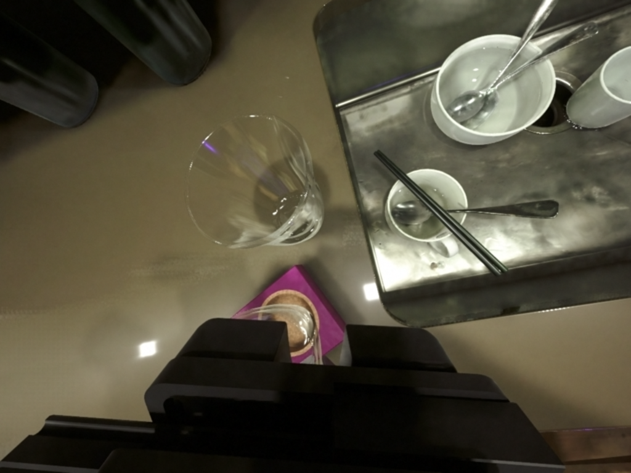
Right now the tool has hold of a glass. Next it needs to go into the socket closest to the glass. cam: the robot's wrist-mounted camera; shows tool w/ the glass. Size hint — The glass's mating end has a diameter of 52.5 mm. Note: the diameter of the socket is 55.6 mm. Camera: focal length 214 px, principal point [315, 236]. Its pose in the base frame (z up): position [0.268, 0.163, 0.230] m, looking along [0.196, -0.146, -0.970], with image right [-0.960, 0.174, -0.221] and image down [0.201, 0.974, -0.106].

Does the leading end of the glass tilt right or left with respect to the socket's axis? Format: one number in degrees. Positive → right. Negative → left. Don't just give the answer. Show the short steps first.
Leading end at [293, 328]
10 mm back along its center line: [290, 332]
If it were straight, that would be at [290, 331]
The difference has a component of 0.6 px right
At about 1.04 px/mm, that's 0.6 / 1.04 = 0.6 mm
Its back end leans asin(0.6 / 10) = 3° that way, so its leading end points left
Final answer: -3
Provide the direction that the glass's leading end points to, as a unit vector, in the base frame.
[0.05, -0.06, -1.00]
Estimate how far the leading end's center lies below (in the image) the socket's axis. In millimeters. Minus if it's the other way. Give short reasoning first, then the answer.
Leading end at [293, 328], socket at [287, 322]
Gap along the axis ≈ 1.1 mm
Pushed straight in, it lands at [293, 327]
Its miss has a component of 4.7 px down in the image
Scale that way ≈ 1.07 px/mm
Offset = 4.7 / 1.07 = 4.4 mm
Final answer: 4.4
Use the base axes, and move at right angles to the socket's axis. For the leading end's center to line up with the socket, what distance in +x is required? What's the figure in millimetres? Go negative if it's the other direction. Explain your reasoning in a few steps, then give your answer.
Move right ≈ -6.5 mm, along [-0.98, 0.18, 0.00]
Move down in the image ≈ -4.4 mm, along [0.18, 0.98, 0.00]
x: -6.5 × -0.98 + -4.4 × 0.18 = 5.6 mm
Final answer: 5.6
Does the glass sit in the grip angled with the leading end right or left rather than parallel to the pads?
right
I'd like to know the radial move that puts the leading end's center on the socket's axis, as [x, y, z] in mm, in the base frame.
[5.6, -5.5, 0.0]
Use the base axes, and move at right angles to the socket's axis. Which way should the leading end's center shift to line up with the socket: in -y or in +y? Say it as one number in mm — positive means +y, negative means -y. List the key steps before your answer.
Move right ≈ -6.5 mm, along [-0.98, 0.18, 0.00]
Move down in the image ≈ -4.4 mm, along [0.18, 0.98, 0.00]
y: -6.5 × 0.18 + -4.4 × 0.98 = -5.5 mm
Final answer: -5.5
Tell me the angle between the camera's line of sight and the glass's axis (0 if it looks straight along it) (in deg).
25°
